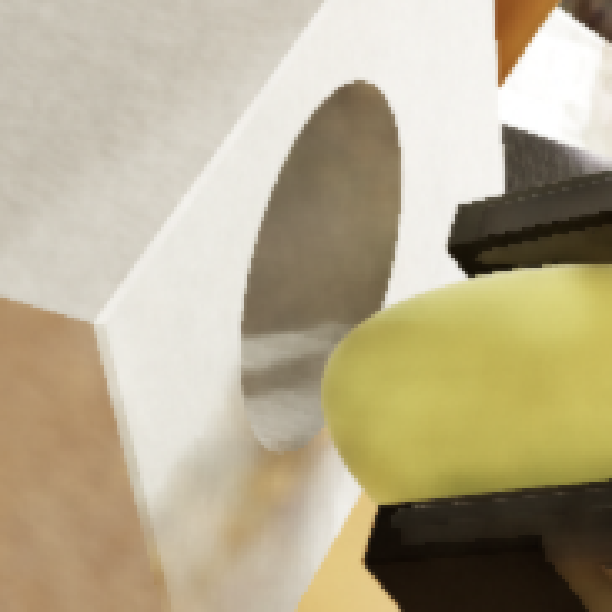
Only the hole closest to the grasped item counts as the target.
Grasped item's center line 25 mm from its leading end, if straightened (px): (576,447)
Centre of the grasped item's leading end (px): (327,376)
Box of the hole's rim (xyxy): [239, 80, 402, 452]
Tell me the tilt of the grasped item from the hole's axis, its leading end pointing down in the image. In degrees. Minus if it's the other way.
0
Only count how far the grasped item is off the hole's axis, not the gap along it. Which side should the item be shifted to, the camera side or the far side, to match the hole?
The camera side, 7.1 mm.
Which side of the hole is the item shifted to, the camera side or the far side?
The far side, 7.1 mm.
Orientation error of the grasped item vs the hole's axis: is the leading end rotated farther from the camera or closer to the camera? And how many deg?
0°
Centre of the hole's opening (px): (326,267)
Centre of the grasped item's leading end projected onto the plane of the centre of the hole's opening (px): (325,375)
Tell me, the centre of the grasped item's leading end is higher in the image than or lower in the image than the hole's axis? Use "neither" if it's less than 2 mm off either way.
Lower
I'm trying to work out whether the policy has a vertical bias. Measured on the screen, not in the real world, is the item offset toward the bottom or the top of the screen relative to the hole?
Bottom
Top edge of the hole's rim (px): (373,83)
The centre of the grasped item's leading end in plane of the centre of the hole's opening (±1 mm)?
Yes
